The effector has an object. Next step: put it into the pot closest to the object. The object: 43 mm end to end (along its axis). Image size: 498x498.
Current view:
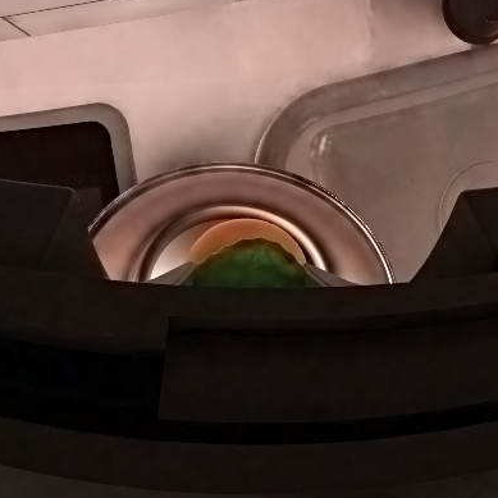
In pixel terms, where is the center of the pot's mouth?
(228, 323)
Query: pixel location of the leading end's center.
(245, 273)
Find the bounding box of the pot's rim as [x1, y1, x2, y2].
[66, 169, 391, 458]
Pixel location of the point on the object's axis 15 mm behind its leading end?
(245, 281)
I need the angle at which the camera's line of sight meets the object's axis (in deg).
9.3
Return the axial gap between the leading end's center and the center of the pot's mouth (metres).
0.0187
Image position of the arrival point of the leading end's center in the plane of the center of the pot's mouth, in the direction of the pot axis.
(244, 264)
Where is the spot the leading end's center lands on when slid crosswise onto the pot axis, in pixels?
(228, 338)
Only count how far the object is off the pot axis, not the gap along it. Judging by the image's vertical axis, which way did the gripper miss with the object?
Up
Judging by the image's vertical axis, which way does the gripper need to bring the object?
Down
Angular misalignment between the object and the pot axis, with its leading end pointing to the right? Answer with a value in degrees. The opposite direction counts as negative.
1.1
